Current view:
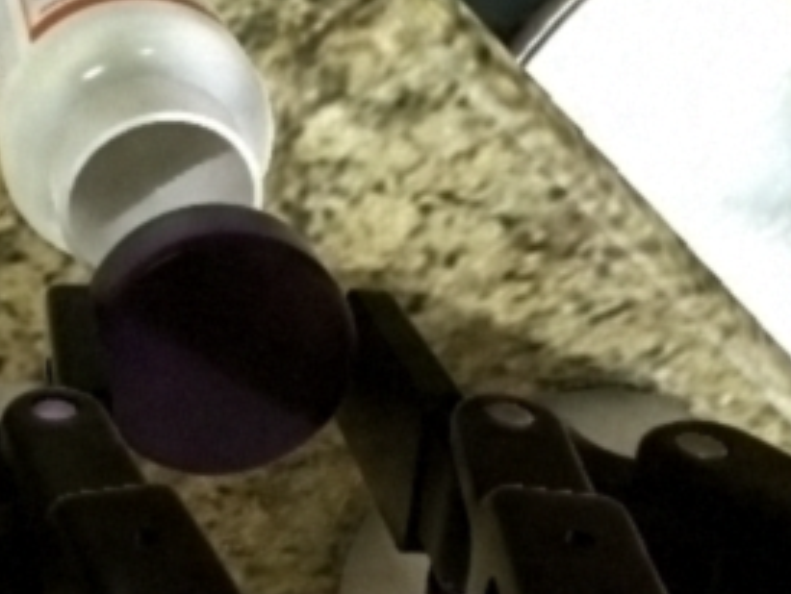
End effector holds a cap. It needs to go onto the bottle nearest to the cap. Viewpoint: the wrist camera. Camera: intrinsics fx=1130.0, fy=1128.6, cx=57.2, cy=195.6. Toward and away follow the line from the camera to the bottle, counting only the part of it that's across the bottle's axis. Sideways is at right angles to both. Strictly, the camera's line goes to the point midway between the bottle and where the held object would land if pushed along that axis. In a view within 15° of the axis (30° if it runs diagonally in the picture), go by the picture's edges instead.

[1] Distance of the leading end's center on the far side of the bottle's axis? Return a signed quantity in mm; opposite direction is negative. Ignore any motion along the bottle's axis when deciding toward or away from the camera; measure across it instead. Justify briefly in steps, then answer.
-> Leading end at (207, 321), bottle at (161, 206)
Gap along the axis ≈ 18.2 mm
Pushed straight on, it lands at (182, 259)
Its miss has a component of 57.4 px further from the camera
Scale that way ≈ 5.05 px/mm
Offset = 57.4 / 5.05 = 11.4 mm
Final answer: 11.4
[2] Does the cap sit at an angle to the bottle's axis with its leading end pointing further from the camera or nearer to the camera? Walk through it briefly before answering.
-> If it were straight, the cap would be seen about 38° from end-on
It's seen about 28° from end-on
Its tail end leans 38 - 28 = 10° nearer to the camera, so its leading end points further from the camera
Final answer: further
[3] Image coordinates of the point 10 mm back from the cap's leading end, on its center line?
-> (219, 351)
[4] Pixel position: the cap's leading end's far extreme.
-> (247, 424)
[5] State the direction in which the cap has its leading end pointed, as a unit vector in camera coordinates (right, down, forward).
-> [-0.05, -0.33, 0.94]
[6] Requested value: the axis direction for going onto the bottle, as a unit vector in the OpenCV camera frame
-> [-0.11, -0.48, 0.87]
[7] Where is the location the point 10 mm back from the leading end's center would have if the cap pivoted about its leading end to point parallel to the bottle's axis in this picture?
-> (222, 360)
